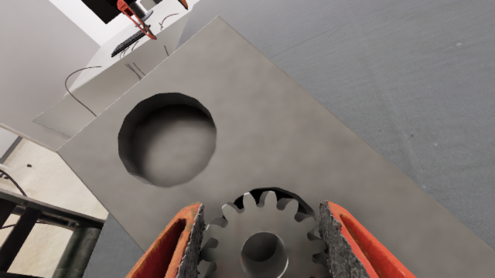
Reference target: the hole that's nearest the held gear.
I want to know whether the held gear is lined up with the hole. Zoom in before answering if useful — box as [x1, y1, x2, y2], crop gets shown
[150, 48, 380, 278]
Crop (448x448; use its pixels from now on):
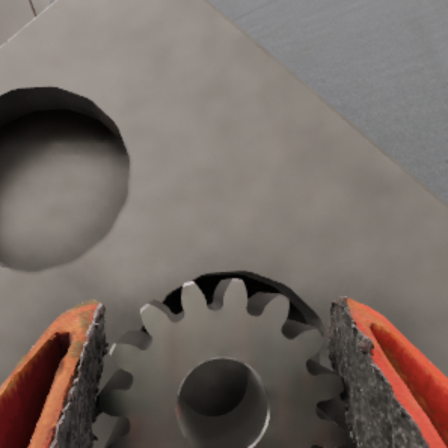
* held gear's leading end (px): (212,378)
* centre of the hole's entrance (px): (234,377)
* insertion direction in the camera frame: [-0.02, 0.24, 0.97]
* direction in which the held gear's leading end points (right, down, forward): [-0.02, 0.22, 0.98]
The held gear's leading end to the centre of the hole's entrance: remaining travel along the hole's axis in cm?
Hard to tell when looking along the axis: about 0.00 to 0.80 cm. A look from the side would settle it.
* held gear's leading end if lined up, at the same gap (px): (235,379)
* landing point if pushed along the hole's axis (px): (212,376)
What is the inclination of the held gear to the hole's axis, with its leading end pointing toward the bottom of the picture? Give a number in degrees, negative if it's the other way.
-1
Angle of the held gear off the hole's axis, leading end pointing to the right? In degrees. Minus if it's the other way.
0
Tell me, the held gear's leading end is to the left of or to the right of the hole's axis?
left
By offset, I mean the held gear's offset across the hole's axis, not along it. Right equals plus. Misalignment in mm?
-5.1 mm
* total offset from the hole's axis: 0.51 cm
